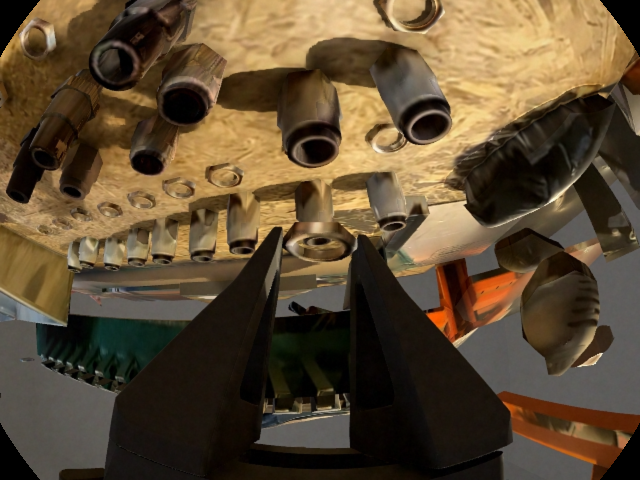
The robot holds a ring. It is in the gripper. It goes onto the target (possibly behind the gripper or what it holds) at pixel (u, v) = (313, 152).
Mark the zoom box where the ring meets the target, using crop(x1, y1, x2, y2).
crop(220, 100, 400, 280)
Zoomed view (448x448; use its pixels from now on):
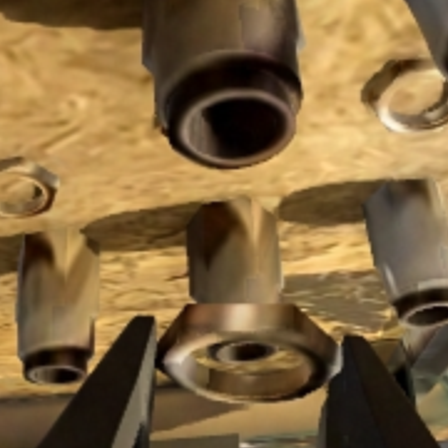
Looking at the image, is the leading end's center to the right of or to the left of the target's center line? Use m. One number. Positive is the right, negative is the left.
-0.001
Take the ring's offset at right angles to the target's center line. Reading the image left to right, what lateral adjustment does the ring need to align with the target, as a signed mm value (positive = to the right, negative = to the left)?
+1 mm
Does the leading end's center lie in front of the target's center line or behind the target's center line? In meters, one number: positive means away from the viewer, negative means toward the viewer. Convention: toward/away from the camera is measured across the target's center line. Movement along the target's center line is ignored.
0.009
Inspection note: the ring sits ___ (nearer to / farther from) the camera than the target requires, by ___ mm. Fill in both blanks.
Farther from, 9 mm
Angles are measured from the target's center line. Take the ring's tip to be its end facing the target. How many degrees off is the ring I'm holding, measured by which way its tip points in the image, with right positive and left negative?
8°
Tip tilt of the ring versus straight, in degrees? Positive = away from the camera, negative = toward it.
+8°
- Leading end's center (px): (247, 347)
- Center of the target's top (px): (232, 131)
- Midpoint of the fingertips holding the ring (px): (246, 352)
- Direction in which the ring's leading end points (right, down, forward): [0.05, -0.89, 0.46]
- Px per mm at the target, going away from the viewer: 3.9
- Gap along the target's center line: 0.034 m
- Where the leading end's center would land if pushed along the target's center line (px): (229, 165)
